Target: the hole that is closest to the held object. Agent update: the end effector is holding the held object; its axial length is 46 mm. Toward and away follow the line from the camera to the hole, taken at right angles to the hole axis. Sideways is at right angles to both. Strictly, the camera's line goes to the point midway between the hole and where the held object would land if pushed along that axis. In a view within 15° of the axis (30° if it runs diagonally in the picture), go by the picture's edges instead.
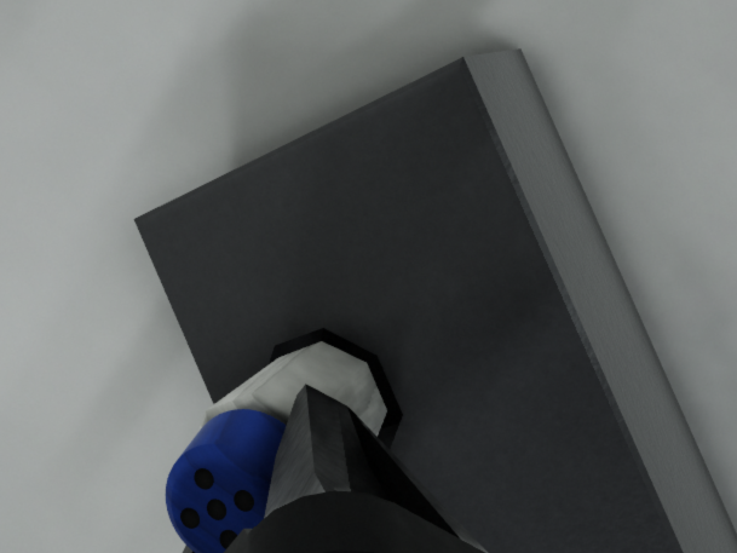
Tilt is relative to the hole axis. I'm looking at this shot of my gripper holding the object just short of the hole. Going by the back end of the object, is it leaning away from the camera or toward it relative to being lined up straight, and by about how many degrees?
Toward the camera, 8°
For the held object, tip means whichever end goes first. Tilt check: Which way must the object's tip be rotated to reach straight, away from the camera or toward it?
The tip must be rotated 8° toward the camera.
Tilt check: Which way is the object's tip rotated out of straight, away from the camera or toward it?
The tip is rotated 8° away from the camera.
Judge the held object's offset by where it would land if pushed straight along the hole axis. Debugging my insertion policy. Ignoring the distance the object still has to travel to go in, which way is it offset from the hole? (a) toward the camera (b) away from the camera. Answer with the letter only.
a
